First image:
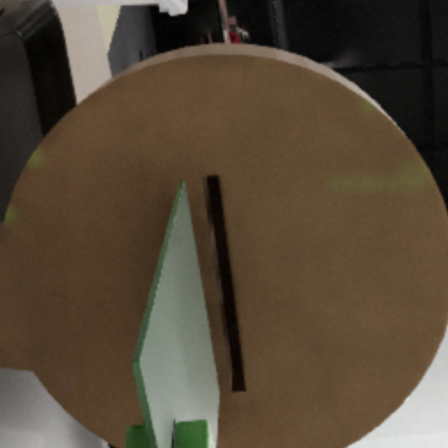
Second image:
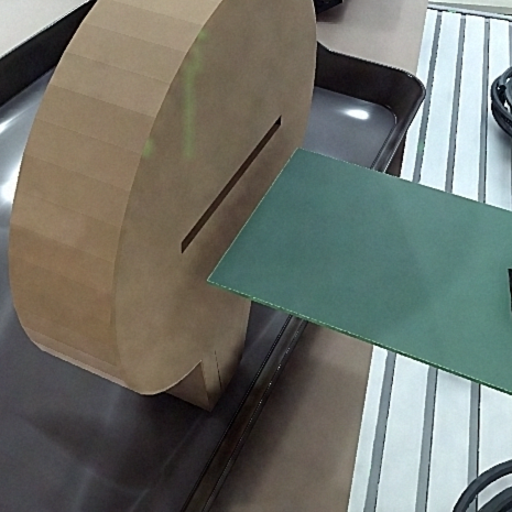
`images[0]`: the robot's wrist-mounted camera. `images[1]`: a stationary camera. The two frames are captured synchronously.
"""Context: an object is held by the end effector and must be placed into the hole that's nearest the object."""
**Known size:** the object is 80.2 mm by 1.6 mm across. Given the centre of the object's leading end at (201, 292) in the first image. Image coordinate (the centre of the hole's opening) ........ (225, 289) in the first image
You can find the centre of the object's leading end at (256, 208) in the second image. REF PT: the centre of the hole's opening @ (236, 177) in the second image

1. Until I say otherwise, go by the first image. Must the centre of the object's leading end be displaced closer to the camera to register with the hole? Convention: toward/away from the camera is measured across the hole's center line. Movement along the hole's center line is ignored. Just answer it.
No

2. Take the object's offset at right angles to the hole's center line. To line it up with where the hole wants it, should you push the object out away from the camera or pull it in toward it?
Push out
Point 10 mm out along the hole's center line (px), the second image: (260, 185)

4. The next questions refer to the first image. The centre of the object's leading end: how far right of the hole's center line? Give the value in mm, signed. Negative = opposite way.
-8.3
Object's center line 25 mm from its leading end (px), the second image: (318, 228)
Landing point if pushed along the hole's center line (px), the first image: (203, 279)
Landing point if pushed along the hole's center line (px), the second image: (230, 199)
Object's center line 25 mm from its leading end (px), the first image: (197, 325)
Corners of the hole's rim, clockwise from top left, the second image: (281, 114), (280, 125), (181, 254), (181, 242)
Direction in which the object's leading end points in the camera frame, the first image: [0.10, -0.45, 0.89]
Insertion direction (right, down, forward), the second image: [-0.92, -0.27, 0.29]
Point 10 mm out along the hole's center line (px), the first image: (224, 301)

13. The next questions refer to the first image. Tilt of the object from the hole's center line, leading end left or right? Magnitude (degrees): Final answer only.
1° left

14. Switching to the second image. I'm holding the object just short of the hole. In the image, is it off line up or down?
down

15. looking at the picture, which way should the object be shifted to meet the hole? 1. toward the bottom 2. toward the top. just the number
2
